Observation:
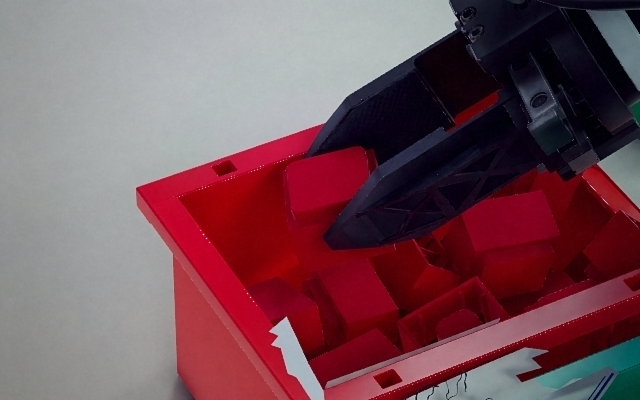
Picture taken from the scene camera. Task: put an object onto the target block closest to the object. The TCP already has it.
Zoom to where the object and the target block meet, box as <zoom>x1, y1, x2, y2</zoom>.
<zoom>240, 150, 480, 390</zoom>
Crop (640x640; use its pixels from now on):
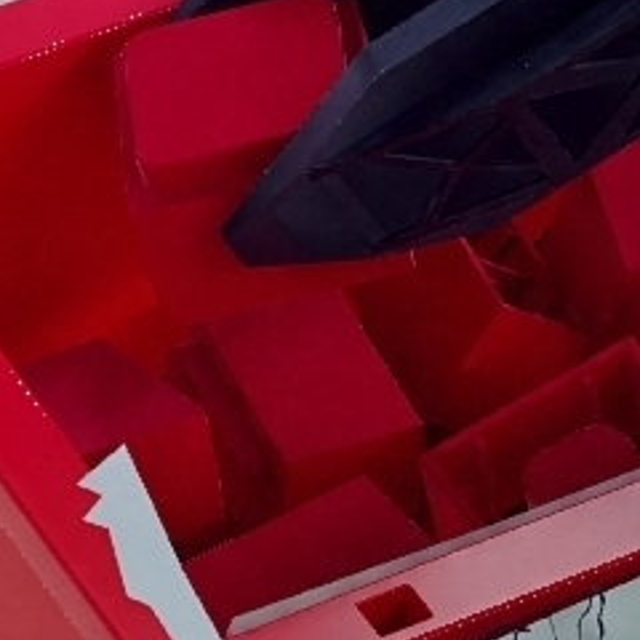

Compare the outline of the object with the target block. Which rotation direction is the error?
Clockwise

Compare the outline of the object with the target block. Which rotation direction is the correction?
Counterclockwise

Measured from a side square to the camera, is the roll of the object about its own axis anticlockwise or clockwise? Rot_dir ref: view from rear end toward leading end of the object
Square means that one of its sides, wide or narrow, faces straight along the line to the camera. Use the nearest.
Clockwise

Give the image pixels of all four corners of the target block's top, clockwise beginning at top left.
[187, 303], [326, 265], [425, 425], [283, 465]

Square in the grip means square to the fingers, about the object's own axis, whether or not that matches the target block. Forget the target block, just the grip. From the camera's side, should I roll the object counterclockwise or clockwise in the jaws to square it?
counterclockwise

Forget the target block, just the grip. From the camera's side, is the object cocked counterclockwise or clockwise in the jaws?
clockwise

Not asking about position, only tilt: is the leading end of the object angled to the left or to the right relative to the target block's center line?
Right

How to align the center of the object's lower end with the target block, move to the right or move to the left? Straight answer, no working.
Right

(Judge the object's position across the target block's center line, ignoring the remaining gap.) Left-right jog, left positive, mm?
-3.6 mm

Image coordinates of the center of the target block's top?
[305, 363]

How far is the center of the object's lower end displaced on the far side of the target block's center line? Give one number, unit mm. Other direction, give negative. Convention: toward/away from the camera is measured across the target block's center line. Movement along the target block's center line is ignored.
-0.5

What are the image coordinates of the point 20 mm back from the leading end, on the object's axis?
[241, 96]

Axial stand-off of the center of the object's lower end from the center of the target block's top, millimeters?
24.9 mm

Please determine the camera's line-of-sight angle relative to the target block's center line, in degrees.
46.3 degrees

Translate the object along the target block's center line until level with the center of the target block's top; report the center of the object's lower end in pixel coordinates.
[276, 366]

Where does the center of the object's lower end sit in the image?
[279, 218]
